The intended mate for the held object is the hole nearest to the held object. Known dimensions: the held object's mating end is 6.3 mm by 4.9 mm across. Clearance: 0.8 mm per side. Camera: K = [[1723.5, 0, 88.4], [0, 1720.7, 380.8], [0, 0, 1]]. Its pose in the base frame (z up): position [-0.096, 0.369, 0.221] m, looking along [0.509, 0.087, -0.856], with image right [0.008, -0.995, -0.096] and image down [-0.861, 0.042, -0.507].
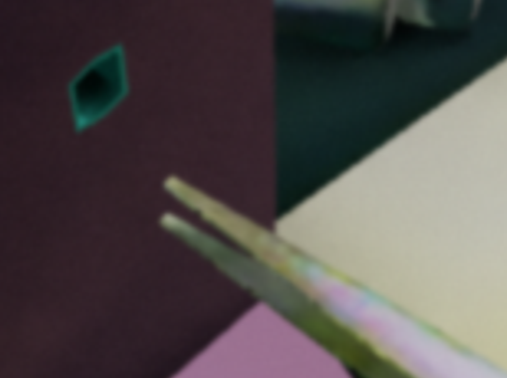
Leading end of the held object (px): [165, 199]
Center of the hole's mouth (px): [99, 88]
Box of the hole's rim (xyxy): [73, 50, 123, 126]
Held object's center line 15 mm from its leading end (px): [276, 272]
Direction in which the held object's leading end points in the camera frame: [-0.74, -0.54, 0.39]

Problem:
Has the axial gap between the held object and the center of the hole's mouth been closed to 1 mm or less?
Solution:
No
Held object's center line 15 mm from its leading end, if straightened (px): [267, 280]
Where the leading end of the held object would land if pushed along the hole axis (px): [85, 136]

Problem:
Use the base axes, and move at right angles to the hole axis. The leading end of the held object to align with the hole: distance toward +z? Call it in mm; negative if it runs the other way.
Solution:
5.7

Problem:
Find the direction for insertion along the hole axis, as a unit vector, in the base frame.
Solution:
[0.72, 0.69, 0.00]

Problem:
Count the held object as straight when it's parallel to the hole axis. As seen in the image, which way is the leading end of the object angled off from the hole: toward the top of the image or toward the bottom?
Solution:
bottom

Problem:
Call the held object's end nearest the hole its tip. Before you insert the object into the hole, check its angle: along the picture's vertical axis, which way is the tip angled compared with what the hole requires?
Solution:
Down

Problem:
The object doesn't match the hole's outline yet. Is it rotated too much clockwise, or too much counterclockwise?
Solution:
It's rotated too much clockwise.

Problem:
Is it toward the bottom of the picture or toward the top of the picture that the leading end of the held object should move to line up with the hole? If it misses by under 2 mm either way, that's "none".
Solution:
Up

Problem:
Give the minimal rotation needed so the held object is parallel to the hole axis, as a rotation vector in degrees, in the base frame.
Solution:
[-1, 1, -5]

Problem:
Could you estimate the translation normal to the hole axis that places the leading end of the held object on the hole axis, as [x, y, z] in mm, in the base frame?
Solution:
[1.9, -2.0, 5.7]

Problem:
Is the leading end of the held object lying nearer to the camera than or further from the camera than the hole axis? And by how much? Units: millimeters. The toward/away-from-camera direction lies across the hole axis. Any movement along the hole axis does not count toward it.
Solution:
3.9 mm further

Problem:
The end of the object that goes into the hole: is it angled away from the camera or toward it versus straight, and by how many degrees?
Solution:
Toward the camera, 3°

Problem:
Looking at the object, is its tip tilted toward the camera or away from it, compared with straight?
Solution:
toward
